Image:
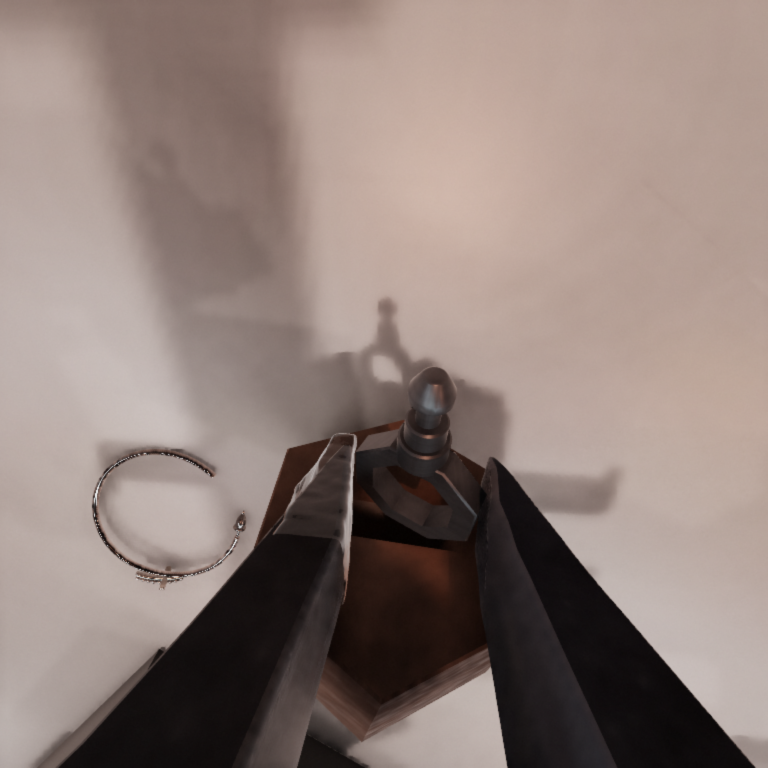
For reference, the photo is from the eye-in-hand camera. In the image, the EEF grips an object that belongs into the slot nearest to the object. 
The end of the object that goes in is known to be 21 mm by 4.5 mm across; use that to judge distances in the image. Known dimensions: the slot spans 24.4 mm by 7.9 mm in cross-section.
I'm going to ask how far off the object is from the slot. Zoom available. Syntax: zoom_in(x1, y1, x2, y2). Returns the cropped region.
zoom_in(220, 310, 560, 650)
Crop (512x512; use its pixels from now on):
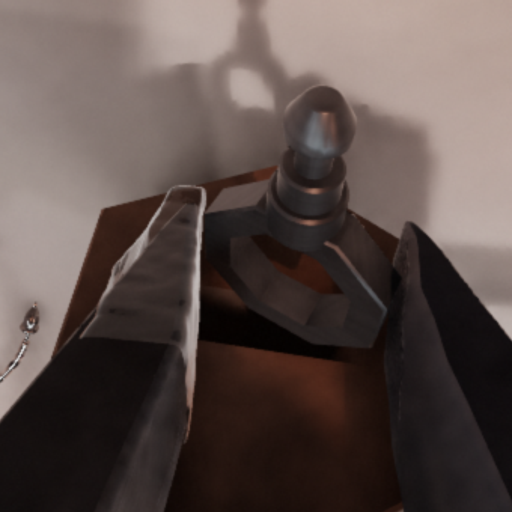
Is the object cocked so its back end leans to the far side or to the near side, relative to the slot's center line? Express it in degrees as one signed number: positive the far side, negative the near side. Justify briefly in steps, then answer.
Leading end at (288, 311)
30 mm back along its center line: (315, 150)
If it were straight, that would be at (348, 130)
The difference has a component of 25.9 px to the near side
At about 7.57 px/mm, that's 25.9 / 7.57 = 3.4 mm
Its back end leans asin(3.4 / 30) = 7° that way, so its leading end points to the far side
Answer: -7
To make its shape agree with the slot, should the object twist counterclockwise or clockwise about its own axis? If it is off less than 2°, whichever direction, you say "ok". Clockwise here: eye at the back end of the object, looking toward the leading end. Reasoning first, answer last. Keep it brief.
Across its leading end, its midline runs from (246, 288) to (332, 335)
Matched to the slot, that would run from (240, 306) to (337, 316)
So it's rolled about 25° clockwise
Answer: counterclockwise
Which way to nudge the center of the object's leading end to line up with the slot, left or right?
left
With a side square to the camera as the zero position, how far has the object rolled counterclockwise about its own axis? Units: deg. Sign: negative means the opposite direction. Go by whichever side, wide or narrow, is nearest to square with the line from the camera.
-19
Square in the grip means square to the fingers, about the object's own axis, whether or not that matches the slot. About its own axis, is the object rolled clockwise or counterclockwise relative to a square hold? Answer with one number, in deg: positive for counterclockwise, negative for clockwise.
-27
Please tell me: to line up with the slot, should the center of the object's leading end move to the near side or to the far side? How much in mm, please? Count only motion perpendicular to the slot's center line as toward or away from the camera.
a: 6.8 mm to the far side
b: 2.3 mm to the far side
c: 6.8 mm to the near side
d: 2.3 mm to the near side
b
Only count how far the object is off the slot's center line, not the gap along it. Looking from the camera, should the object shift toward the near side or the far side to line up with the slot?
Far side
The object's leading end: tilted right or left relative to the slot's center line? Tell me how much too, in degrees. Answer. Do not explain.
4° right
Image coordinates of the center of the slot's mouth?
(264, 321)
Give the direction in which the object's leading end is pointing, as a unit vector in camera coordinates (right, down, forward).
[-0.03, 0.69, 0.72]
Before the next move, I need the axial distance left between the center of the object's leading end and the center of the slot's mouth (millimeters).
7.5
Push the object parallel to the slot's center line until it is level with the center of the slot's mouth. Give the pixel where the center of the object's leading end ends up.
(278, 343)
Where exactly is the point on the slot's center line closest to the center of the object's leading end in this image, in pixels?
(273, 289)
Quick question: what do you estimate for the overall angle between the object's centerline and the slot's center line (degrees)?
8
